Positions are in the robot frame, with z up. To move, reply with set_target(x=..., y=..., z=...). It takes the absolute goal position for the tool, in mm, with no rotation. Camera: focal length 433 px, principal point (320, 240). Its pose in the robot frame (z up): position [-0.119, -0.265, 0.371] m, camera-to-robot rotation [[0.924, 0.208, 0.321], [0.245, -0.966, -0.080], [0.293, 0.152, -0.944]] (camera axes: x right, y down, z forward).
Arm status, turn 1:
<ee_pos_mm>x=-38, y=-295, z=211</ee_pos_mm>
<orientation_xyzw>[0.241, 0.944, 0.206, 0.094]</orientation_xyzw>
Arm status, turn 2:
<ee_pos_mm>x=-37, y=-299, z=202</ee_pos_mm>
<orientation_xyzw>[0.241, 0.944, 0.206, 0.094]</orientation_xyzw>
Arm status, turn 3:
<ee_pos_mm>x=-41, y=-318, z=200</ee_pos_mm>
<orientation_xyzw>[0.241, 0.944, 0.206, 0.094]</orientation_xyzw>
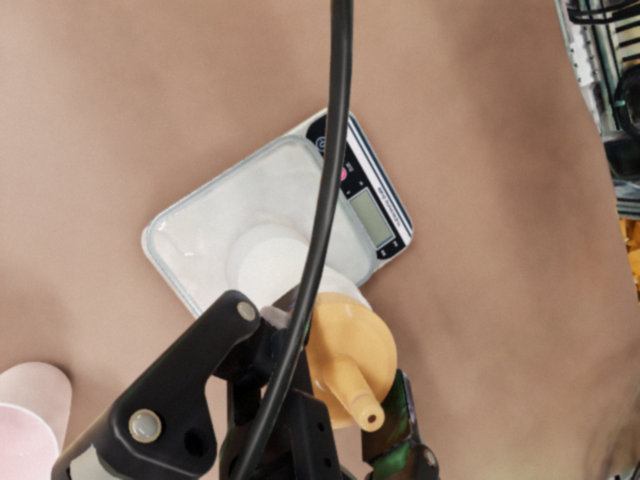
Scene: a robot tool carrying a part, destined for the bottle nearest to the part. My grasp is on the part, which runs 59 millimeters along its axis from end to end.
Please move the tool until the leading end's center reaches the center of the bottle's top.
set_target(x=-37, y=-313, z=178)
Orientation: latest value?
[0.241, 0.944, 0.206, 0.094]
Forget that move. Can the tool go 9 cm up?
set_target(x=-41, y=-318, z=290)
